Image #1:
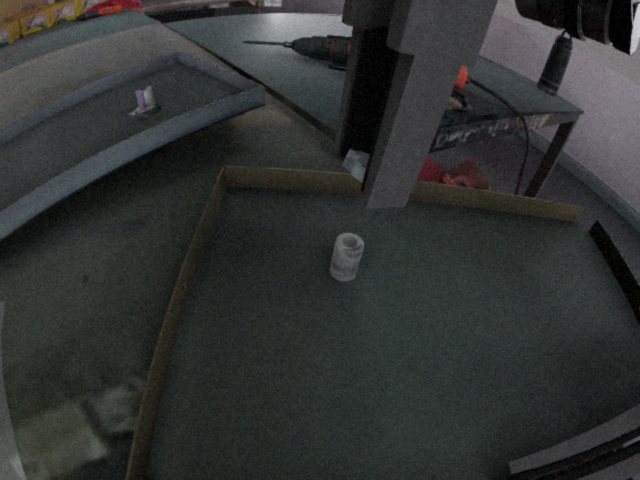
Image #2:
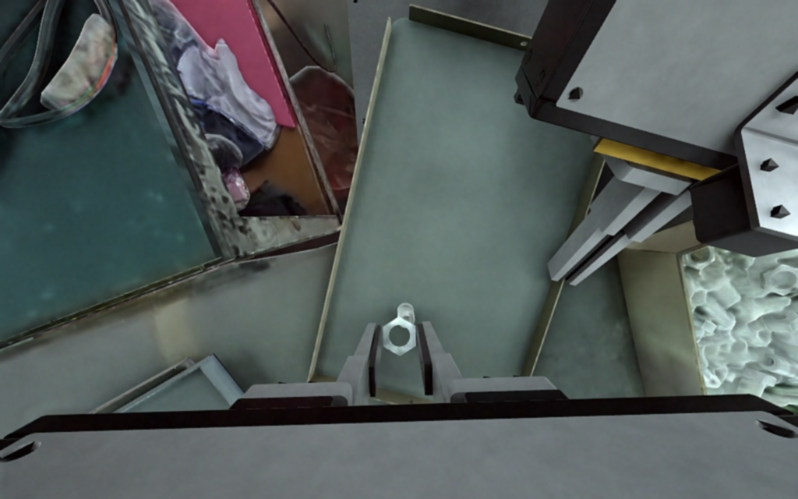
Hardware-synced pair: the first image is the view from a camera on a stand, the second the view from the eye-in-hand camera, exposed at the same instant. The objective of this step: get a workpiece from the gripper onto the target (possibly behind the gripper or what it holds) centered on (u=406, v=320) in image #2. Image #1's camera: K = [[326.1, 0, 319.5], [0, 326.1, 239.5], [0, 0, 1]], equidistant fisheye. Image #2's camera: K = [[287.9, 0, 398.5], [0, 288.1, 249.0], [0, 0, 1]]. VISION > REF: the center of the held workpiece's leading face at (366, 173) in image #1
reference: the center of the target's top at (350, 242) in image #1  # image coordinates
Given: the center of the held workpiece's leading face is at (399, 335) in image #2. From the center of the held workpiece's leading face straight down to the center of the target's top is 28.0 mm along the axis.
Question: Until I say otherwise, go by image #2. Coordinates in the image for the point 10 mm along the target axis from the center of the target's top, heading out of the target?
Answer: (406, 326)
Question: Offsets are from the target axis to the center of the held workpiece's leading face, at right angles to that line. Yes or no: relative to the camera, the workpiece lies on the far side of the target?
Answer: No
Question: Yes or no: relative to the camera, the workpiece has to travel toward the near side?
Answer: No
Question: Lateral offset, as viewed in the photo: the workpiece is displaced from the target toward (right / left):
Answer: Left
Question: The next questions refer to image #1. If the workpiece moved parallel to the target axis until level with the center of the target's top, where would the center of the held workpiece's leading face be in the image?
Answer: (352, 233)
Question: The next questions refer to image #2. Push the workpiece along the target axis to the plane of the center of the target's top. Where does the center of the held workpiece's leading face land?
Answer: (399, 316)
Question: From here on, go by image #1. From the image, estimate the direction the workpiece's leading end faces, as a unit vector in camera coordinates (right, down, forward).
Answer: [-0.41, 0.70, 0.59]
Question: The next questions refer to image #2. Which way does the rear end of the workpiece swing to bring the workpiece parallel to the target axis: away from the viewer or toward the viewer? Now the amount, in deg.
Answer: away, 19°
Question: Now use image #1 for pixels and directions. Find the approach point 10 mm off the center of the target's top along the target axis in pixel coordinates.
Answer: (354, 222)
